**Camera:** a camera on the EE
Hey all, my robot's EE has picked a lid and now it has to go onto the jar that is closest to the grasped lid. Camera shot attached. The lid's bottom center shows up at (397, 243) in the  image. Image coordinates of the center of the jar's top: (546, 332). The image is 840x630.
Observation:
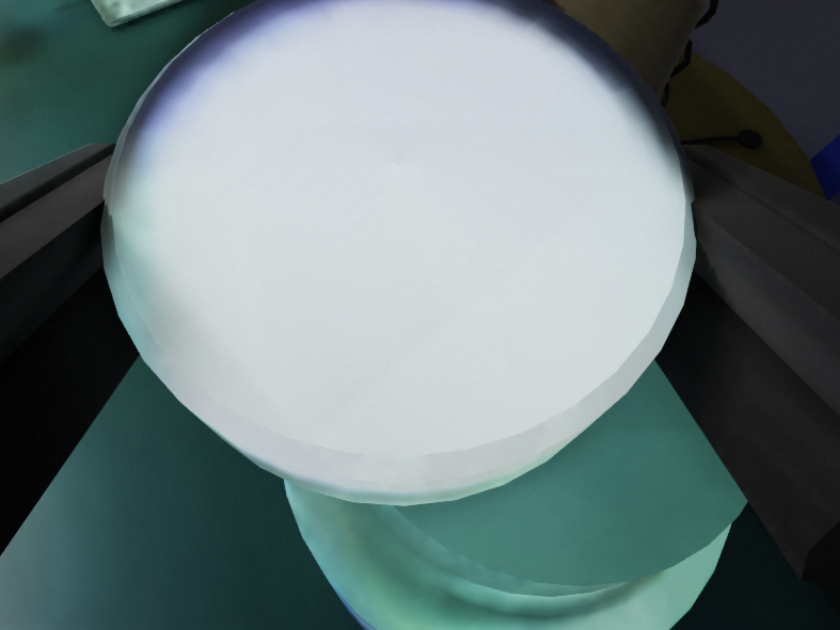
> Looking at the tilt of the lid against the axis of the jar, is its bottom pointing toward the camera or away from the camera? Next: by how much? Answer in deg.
away, 4 degrees
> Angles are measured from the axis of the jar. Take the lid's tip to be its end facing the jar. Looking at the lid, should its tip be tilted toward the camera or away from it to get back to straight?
toward
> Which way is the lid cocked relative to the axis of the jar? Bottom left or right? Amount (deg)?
0 degrees
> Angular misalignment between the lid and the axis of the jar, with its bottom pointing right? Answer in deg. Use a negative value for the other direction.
0
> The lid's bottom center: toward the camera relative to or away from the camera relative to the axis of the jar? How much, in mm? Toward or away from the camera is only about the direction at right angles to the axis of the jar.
away, 4.6 mm
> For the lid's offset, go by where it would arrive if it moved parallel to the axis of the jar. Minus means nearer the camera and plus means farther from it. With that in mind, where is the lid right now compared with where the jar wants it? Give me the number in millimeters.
+4.6 mm
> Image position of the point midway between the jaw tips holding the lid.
(396, 204)
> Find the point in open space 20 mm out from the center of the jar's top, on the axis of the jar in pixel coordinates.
(584, 260)
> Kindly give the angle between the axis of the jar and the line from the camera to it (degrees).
27 degrees
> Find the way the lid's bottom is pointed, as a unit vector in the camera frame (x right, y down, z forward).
[0.01, 0.48, 0.88]
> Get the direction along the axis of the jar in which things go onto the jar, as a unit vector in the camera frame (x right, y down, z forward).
[-0.02, 0.54, 0.84]
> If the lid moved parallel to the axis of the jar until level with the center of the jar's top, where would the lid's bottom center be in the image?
(396, 261)
